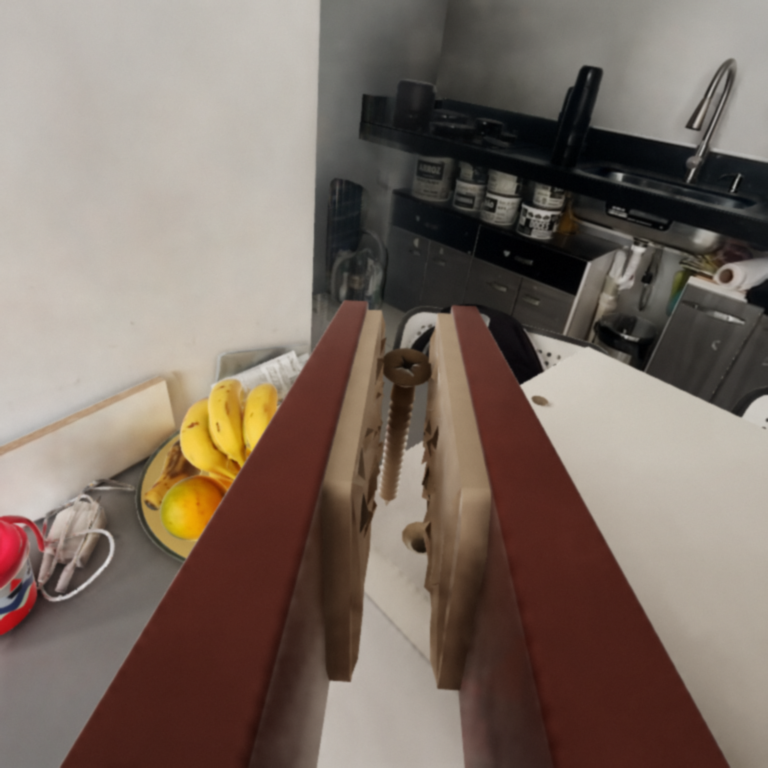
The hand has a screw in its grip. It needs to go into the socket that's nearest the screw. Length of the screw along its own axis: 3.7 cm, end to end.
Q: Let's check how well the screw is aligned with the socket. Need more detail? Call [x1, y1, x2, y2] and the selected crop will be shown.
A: [220, 350, 480, 610]
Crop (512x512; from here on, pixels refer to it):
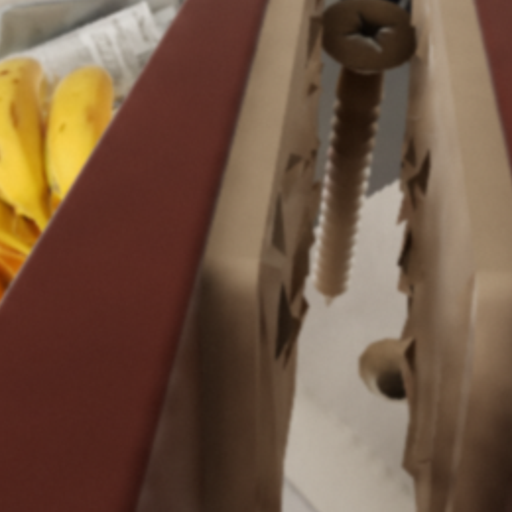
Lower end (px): [327, 307]
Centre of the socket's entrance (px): [398, 370]
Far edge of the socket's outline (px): [402, 343]
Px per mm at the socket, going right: 10.5
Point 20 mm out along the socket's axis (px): [434, 215]
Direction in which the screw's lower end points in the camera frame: [-0.08, 0.71, 0.70]
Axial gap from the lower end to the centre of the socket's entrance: 4 mm
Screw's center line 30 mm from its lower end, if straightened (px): [369, 47]
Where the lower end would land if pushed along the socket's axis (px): [323, 333]
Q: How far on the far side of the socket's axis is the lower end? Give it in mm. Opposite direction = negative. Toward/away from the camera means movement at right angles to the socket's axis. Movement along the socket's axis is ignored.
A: 2
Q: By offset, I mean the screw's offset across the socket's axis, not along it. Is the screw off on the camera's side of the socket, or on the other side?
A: the other side
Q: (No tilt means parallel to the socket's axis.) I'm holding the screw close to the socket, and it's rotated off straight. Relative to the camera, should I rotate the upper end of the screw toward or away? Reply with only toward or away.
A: away
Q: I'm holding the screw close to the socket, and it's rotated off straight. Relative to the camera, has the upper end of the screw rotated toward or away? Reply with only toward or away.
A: toward
